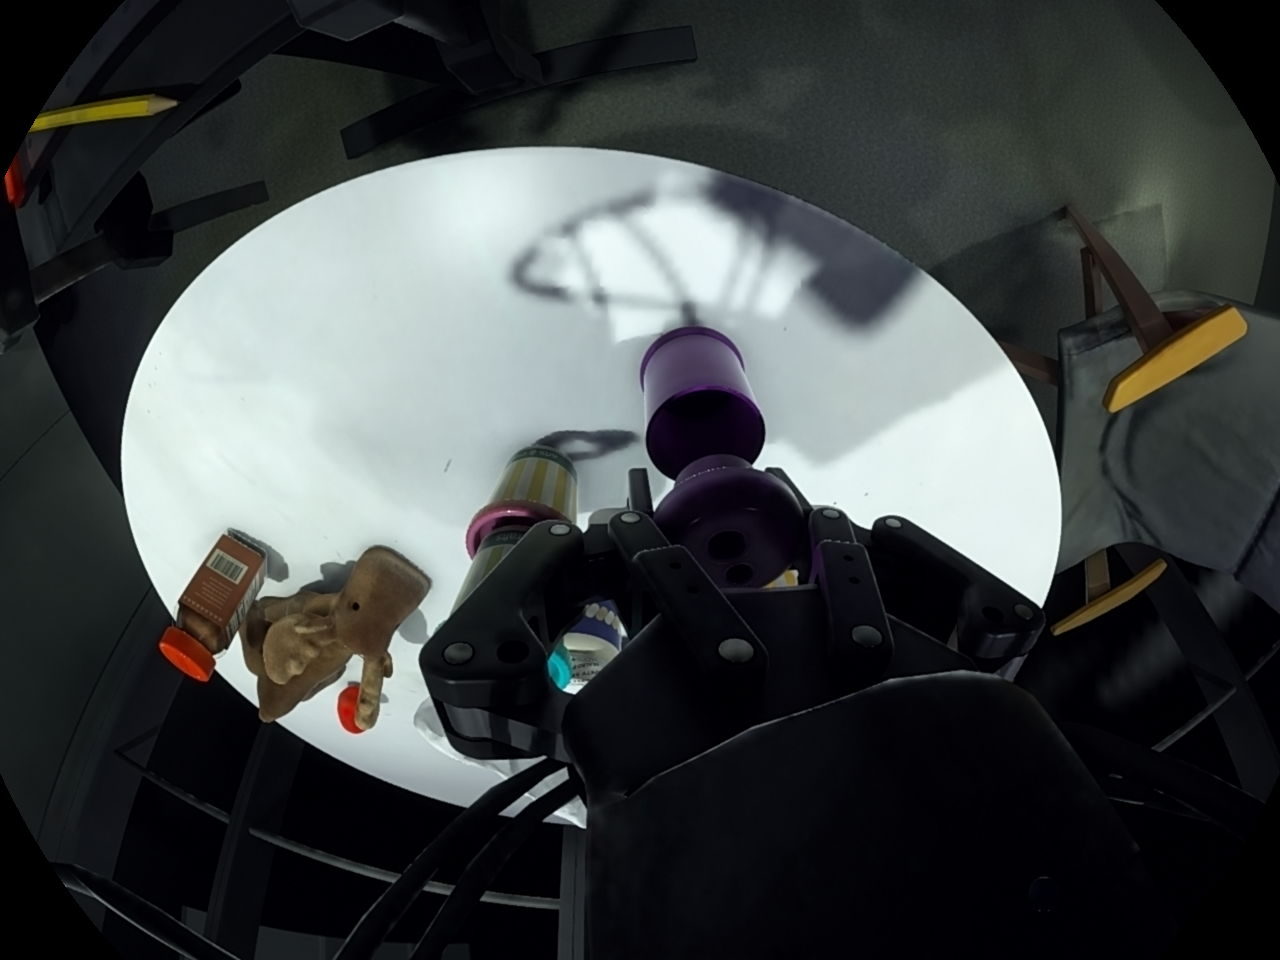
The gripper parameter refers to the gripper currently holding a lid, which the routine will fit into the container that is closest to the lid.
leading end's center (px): [716, 491]
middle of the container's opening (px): [706, 439]
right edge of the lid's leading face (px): [759, 481]
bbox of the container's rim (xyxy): [650, 390, 761, 483]
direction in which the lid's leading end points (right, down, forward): [-0.03, -0.60, 0.80]
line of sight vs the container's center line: 34 degrees
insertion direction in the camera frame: [0.00, -0.62, 0.79]

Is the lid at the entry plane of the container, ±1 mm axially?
no
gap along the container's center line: 20 mm
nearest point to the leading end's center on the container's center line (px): [713, 475]
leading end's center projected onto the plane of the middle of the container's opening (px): [709, 455]

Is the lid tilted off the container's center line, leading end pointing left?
yes

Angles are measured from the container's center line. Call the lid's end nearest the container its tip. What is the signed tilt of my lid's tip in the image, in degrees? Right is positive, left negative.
-2°

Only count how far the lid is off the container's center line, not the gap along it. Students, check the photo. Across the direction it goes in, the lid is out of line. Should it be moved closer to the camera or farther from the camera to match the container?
Closer

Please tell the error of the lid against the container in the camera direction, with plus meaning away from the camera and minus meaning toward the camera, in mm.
+7 mm

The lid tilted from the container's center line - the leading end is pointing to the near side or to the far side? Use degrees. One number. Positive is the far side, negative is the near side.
0
